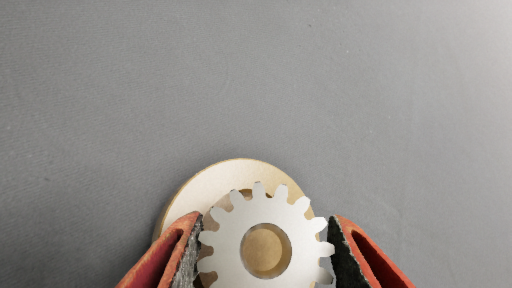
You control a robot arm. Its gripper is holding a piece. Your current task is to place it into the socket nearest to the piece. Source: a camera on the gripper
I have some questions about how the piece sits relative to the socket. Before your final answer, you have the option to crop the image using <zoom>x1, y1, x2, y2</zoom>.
<zoom>140, 38, 390, 288</zoom>
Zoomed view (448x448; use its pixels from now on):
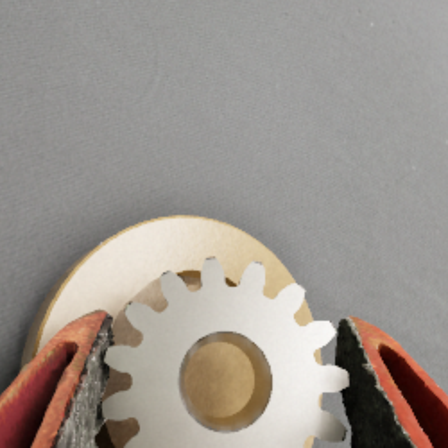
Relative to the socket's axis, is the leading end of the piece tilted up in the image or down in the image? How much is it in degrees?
0°
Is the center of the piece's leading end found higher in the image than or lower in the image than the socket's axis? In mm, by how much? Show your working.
Leading end at [219, 378], socket at [197, 371]
Gap along the axis ≈ 10.6 mm
Pushed straight in, it lands at [198, 375]
Its miss has a component of 3.5 px down in the image
Scale that way ≈ 4.53 px/mm
Offset = 3.5 / 4.53 = 0.8 mm
Answer: 0.8 mm lower
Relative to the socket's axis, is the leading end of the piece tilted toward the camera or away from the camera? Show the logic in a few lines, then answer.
Leading end at [219, 378]
20 mm back along its center line: [224, 379]
If it were straight, that would be at [271, 387]
The difference has a component of 42.3 px toward the camera
At about 4.77 px/mm, that's 42.3 / 4.77 = 8.9 mm
Its rear end leans asin(8.9 / 20) = 26° that way, so its leading end points away from the camera
Answer: away
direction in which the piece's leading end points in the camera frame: [-0.02, 0.36, 0.93]
